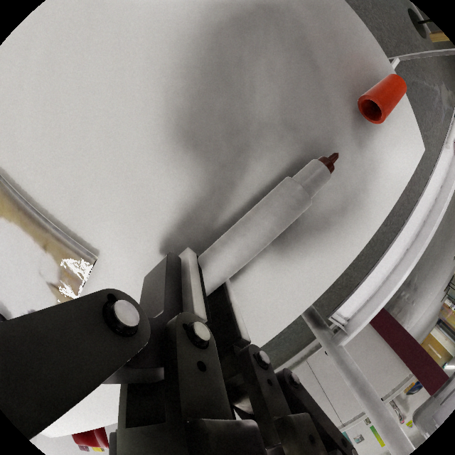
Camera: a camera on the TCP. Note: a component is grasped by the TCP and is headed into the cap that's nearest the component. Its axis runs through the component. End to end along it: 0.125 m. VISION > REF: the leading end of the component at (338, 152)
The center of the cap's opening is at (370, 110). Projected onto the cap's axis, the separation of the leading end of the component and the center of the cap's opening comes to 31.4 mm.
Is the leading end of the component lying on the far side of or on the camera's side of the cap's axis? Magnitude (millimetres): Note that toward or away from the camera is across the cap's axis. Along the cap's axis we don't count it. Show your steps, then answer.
Leading end at (338, 152), cap at (370, 110)
Gap along the axis ≈ 31.4 mm
Pushed straight in, it lands at (372, 118)
Its miss has a component of 4.0 px away from the camera
Scale that way ≈ 1.28 px/mm
Offset = 4.0 / 1.28 = 3.1 mm
So: 3.1 mm to the far side
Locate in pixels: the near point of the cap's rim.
(376, 104)
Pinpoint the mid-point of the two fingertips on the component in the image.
(194, 277)
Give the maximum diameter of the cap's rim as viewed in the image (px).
25
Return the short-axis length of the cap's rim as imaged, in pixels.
16
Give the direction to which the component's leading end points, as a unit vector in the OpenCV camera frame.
[0.73, -0.67, -0.12]
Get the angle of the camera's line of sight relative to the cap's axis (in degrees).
44
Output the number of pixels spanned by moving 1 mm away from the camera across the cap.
1.3
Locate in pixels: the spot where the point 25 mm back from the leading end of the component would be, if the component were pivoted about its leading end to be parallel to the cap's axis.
(301, 189)
